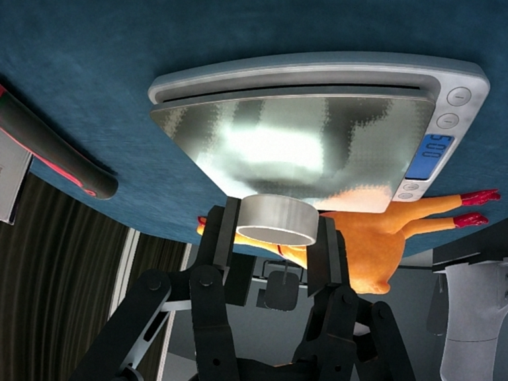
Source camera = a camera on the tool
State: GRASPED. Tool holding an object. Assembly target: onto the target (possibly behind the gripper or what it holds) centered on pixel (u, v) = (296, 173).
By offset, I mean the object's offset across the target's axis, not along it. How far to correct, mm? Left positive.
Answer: -5.9 mm
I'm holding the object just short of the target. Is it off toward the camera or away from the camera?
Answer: It's off away from the camera.
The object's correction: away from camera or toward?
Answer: Toward the camera.
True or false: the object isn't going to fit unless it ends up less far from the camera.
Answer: True
